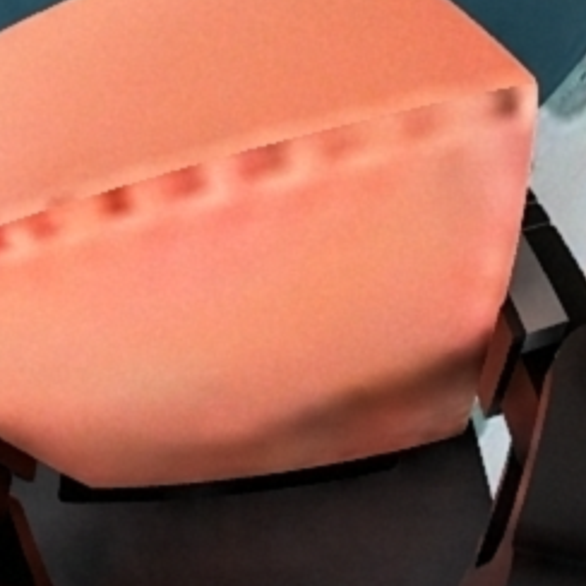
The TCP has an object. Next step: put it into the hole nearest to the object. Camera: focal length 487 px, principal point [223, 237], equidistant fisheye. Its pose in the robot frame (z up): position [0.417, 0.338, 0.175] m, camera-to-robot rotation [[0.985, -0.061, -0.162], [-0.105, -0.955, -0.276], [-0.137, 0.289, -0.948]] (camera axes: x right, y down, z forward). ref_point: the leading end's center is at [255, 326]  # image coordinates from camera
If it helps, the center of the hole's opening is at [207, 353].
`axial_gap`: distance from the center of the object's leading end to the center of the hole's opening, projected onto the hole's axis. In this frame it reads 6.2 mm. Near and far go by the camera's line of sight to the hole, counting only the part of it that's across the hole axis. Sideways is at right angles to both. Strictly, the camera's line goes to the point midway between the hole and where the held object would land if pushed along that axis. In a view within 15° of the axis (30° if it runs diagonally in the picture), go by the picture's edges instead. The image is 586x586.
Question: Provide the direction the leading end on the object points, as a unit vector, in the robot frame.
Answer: [0.15, -0.85, -0.51]

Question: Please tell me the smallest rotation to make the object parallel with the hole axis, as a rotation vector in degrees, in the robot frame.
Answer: [1, 0, 1]

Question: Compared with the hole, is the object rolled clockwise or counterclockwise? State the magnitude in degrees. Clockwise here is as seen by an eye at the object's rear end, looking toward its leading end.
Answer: 0 deg

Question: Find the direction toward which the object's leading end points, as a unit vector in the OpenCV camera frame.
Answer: [0.31, 0.66, 0.69]

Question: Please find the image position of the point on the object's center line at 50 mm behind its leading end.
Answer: [162, 142]

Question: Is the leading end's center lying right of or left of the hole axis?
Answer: right

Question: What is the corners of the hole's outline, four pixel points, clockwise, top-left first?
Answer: [90, 274], [339, 210], [400, 467], [57, 503]

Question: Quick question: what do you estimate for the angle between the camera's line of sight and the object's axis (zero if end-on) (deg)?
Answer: 35 deg

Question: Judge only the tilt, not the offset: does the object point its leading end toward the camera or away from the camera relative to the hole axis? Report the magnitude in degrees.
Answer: 0 deg

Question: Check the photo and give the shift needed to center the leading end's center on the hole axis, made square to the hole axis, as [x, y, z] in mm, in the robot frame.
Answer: [-12.8, -2.8, 0.4]

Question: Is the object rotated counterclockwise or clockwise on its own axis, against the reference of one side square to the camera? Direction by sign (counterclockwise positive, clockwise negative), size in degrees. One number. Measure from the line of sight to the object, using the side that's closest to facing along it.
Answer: -18

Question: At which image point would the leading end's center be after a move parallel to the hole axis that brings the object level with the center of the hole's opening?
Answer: [262, 340]
